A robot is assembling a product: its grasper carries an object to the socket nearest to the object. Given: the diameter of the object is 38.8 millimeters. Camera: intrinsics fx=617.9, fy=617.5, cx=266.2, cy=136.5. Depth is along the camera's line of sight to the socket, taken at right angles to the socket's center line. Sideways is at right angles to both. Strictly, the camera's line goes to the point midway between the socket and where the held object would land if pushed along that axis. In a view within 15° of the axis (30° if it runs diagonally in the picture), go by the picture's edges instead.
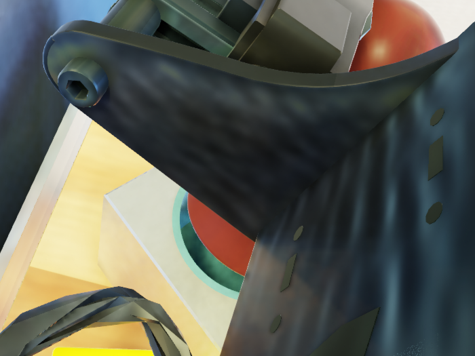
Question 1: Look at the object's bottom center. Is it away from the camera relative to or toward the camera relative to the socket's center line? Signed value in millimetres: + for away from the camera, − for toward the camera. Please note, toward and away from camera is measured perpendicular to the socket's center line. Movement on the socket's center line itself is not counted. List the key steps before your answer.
Bottom at (252, 222), socket at (254, 222)
Gap along the axis ≈ 10.0 mm
Pushed straight in, it lands at (244, 237)
Its miss has a component of 18.3 px toward the camera
Scale that way ≈ 3.14 px/mm
Offset = 18.3 / 3.14 = 5.8 mm
Final answer: -5.8

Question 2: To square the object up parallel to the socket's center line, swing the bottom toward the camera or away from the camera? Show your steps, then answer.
Bottom at (252, 222)
50 mm back along its center line: (357, 88)
If it were straight, that would be at (310, 117)
The difference has a component of 58.4 px away from the camera
At about 3.5 px/mm, that's 58.4 / 3.5 = 16.7 mm
Its top leans asin(16.7 / 50) = 20° that way, so its bottom points toward the camera
Final answer: away

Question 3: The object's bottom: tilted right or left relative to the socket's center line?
left

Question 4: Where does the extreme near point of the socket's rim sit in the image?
(220, 284)

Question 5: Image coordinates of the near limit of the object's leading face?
(229, 270)

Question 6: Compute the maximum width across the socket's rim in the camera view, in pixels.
150

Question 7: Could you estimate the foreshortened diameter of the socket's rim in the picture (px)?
132

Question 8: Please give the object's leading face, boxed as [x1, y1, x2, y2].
[185, 167, 314, 285]

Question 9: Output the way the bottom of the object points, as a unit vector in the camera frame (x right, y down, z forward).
[-0.48, 0.67, 0.56]
